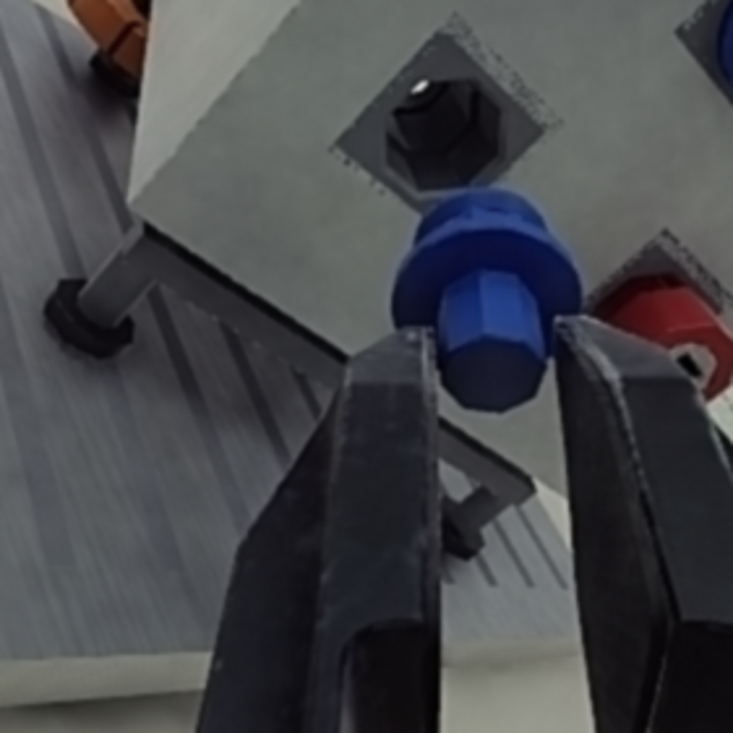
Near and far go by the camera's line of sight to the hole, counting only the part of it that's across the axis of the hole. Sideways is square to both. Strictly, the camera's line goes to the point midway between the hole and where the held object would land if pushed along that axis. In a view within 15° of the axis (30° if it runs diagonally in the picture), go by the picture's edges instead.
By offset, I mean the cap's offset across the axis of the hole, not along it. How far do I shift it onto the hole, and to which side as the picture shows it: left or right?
2 mm to the right

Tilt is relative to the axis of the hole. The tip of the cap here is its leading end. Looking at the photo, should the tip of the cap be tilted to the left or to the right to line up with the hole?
To the left.
